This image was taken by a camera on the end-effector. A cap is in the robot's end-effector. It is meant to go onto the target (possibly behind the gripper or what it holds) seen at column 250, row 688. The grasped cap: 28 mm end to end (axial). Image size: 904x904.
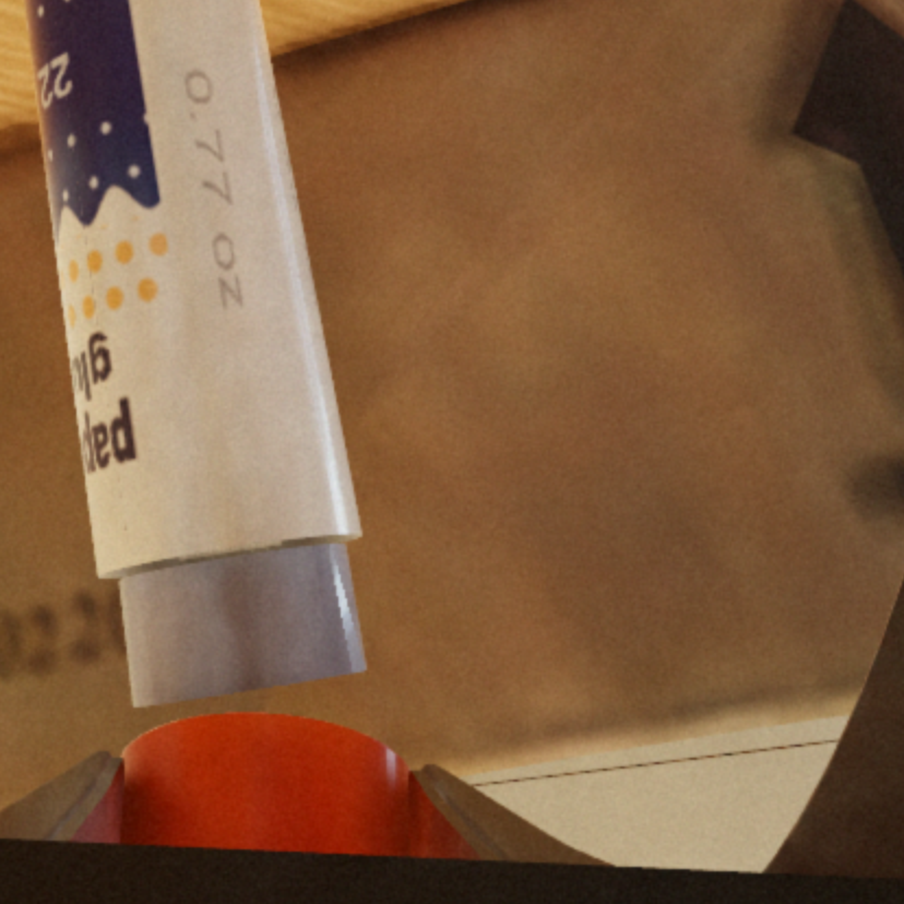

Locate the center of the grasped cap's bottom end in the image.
(265, 776)
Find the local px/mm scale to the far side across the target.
0.1
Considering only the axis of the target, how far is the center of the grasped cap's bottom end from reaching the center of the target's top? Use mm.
7 mm
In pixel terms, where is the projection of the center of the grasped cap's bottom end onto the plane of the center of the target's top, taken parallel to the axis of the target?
(253, 688)
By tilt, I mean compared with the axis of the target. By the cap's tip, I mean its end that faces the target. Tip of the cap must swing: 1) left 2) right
1
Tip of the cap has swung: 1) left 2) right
2
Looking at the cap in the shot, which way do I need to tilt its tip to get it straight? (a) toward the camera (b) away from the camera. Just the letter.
a
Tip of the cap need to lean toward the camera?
Yes
